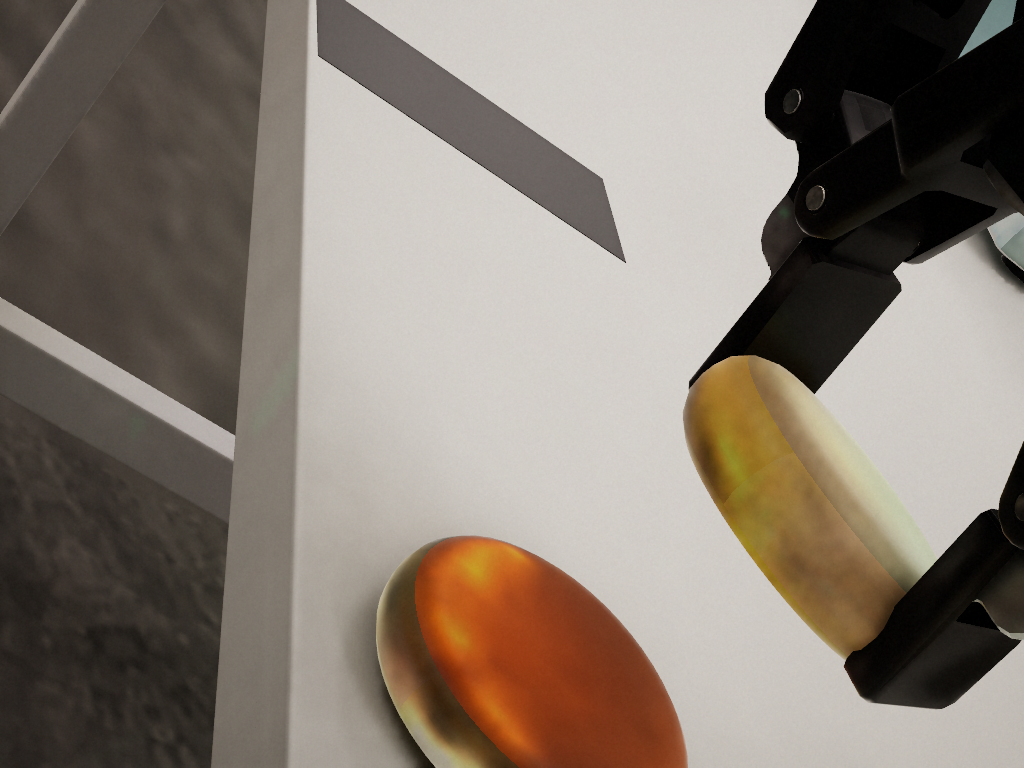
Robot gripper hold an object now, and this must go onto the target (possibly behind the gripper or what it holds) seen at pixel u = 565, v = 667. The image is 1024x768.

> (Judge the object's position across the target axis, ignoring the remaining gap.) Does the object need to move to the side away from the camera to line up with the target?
No
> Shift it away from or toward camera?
Toward
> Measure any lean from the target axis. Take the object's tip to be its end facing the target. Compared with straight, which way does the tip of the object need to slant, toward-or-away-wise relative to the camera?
Away from the camera
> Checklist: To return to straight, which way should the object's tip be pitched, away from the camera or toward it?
The tip should be pitched 10° away from the camera.
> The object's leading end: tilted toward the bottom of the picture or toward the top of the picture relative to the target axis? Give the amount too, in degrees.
7 degrees up
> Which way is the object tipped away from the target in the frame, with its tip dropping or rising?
rising
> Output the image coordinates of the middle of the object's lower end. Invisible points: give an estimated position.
[775, 545]
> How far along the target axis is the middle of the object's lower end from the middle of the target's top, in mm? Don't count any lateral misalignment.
38.0 mm
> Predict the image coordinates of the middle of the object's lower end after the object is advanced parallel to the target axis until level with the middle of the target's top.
[630, 681]
